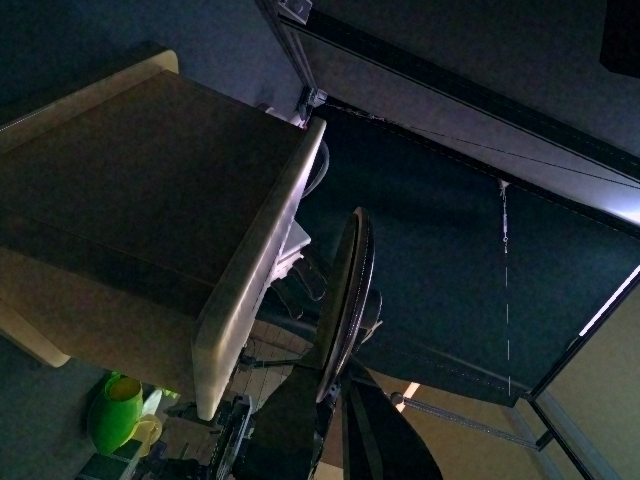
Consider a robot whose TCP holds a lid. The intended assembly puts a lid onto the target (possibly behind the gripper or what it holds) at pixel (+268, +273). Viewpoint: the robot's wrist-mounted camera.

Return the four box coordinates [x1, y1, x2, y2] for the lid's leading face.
[308, 213, 355, 389]
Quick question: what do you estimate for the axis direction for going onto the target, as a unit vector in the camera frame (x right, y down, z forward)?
[-0.93, -0.36, -0.08]
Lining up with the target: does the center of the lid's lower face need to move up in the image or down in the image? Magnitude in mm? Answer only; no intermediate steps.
0 mm
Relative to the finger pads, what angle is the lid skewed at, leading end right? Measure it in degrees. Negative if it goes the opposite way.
-89
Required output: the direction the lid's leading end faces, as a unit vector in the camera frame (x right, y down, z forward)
[-0.97, -0.26, -0.01]
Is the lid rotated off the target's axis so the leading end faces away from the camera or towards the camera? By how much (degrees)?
Away, 5°
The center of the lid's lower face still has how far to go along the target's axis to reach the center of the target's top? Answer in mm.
43 mm
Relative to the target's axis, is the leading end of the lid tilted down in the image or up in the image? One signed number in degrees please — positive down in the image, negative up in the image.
6
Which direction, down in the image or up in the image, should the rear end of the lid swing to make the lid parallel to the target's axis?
Down
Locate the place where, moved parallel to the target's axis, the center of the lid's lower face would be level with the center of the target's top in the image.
(268, 272)
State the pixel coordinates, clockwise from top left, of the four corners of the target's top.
(329, 117), (281, 254), (210, 423), (221, 344)
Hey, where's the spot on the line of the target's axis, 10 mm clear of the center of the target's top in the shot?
(283, 278)
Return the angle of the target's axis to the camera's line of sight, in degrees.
87°
